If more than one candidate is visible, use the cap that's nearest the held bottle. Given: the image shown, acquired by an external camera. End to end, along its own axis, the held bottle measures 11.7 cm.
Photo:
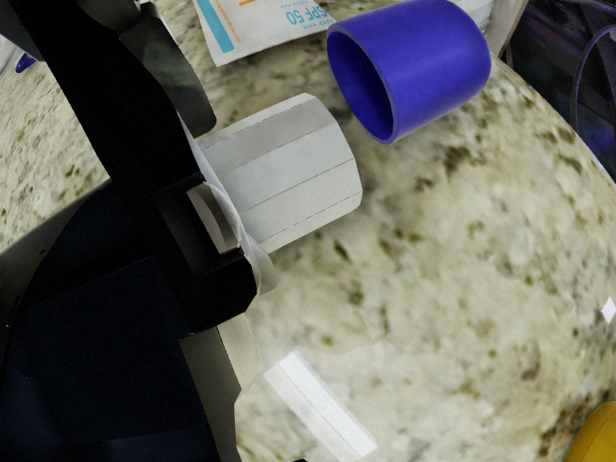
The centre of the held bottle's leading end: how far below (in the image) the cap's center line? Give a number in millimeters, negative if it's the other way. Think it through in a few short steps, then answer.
Leading end at [328, 151], cap at [358, 86]
Gap along the axis ≈ 16.7 mm
Pushed straight in, it lands at [383, 123]
Its miss has a component of 44.5 px down in the image
Scale that way ≈ 3.65 px/mm
Offset = 44.5 / 3.65 = 12.2 mm
So: 12.2

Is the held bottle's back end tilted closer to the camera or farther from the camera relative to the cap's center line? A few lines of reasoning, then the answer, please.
Leading end at [328, 151]
20 mm back along its center line: [258, 185]
If it were straight, that would be at [260, 188]
The difference has a component of 1.2 px closer to the camera
At about 0.51 px/mm, that's 1.2 / 0.51 = 2.4 mm
Its back end leans asin(2.4 / 20) = 7° that way, so its leading end points farther from the camera
So: Closer

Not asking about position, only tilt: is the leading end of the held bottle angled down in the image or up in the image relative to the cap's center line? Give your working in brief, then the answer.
Leading end at [328, 151]
20 mm back along its center line: [258, 185]
If it were straight, that would be at [260, 188]
The difference has a component of 4.7 px up in the image
At about 3.93 px/mm, that's 4.7 / 3.93 = 1.2 mm
Its back end leans asin(1.2 / 20) = 3° that way, so its leading end points down in the image
So: Down

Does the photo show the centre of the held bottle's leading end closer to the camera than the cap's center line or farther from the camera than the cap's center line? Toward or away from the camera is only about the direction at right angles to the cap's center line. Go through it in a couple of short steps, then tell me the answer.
Leading end at [328, 151], cap at [358, 86]
Gap along the axis ≈ 16.7 mm
Pushed straight in, it lands at [383, 123]
Its miss has a component of 5.8 px closer to the camera
Scale that way ≈ 1.24 px/mm
Offset = 5.8 / 1.24 = 4.7 mm
So: Closer
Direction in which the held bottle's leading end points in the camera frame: [0.89, -0.46, 0.09]
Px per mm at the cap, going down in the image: 3.5
